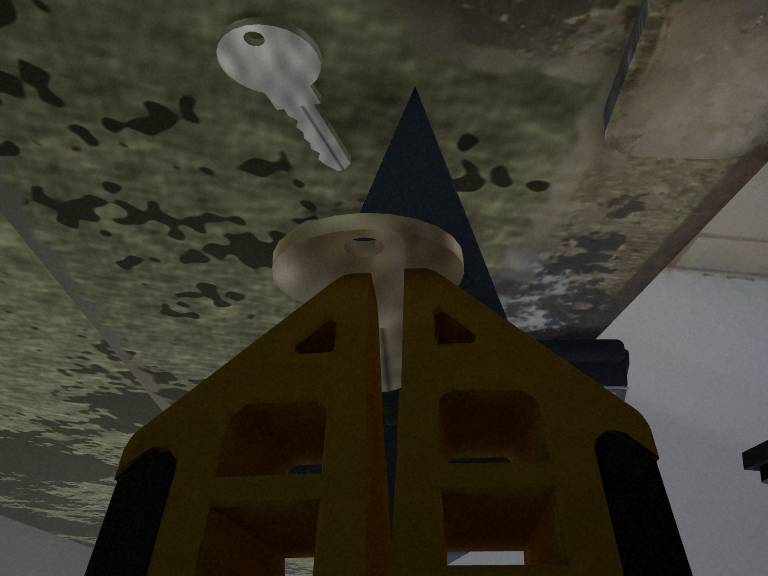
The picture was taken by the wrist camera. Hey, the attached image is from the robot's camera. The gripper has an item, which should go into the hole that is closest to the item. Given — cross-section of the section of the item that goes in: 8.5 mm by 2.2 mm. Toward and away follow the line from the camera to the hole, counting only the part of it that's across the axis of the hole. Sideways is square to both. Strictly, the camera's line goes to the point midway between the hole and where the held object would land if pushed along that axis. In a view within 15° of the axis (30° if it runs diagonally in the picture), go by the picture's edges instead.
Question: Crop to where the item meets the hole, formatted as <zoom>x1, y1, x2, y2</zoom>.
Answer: <zoom>320, 310, 460, 450</zoom>
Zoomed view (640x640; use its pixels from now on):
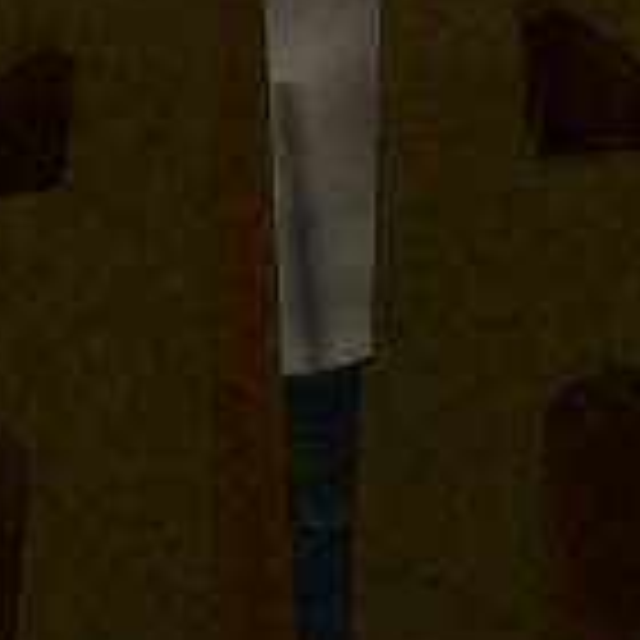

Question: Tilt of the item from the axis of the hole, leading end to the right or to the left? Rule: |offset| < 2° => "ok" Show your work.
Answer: Leading end at [302, 347]
20 mm back along its center line: [276, 172]
If it were straight, that would be at [212, 179]
The difference has a component of 59.1 px to the right
At about 27.85 px/mm, that's 59.1 / 27.85 = 2.1 mm
Its back end leans asin(2.1 / 20) = 6° that way, so its leading end points to the left
Answer: left

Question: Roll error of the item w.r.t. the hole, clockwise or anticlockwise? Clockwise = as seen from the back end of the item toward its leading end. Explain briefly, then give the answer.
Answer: Across its leading end, its midline runs from [248, 349] to [356, 346]
Matched to the hole, that would run from [248, 346] to [356, 349]
So it's rolled about 3° anticlockwise
Answer: anticlockwise

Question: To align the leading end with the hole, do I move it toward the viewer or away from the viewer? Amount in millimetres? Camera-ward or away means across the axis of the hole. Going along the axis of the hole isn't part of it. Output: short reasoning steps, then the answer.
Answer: Leading end at [302, 347], hole at [383, 484]
Gap along the axis ≈ 18.3 mm
Pushed straight in, it lands at [367, 470]
Its miss has a component of 20.1 px away from the viewer
Scale that way ≈ 21.25 px/mm
Offset = 20.1 / 21.25 = 0.9 mm
Answer: toward, 0.9 mm

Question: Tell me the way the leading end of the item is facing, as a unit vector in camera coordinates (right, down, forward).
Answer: [0.05, 0.43, 0.90]

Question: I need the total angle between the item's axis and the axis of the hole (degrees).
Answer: 7°
